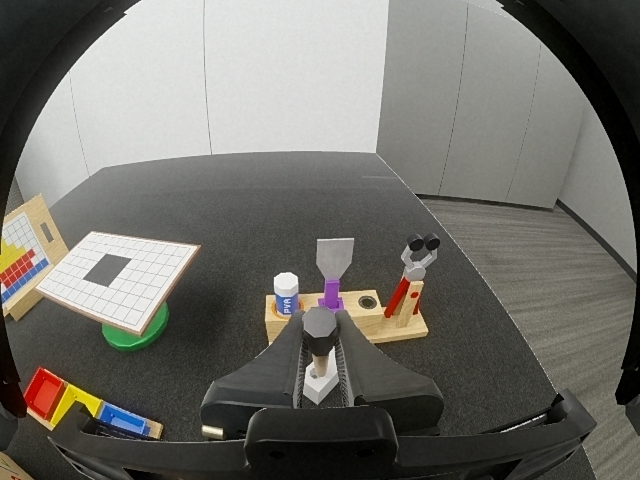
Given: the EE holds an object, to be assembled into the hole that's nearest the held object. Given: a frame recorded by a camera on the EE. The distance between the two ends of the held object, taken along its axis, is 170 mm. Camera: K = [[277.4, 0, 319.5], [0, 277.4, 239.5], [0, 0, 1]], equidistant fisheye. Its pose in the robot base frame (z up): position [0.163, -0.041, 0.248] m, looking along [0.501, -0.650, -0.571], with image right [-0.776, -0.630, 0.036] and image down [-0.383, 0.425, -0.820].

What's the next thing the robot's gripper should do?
Swing the object's top 21.4° away from the viewer, pivoting on its leading end. Move the object 4.7 mm to the left and 2.6 mm away from the viewer. Then slide it straight in.

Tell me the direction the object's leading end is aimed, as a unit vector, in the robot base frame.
[0.20, -0.31, -0.93]

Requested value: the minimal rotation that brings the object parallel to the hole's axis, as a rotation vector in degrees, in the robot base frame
[18, 12, 0]

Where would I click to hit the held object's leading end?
[321, 372]

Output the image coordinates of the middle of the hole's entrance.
[316, 373]

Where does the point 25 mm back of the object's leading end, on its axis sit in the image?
[321, 368]

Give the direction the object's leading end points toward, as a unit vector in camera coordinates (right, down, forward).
[0.01, 0.56, 0.83]

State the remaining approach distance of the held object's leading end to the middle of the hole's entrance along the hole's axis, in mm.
8.1 mm

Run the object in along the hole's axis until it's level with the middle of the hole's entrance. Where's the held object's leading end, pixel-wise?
[320, 375]
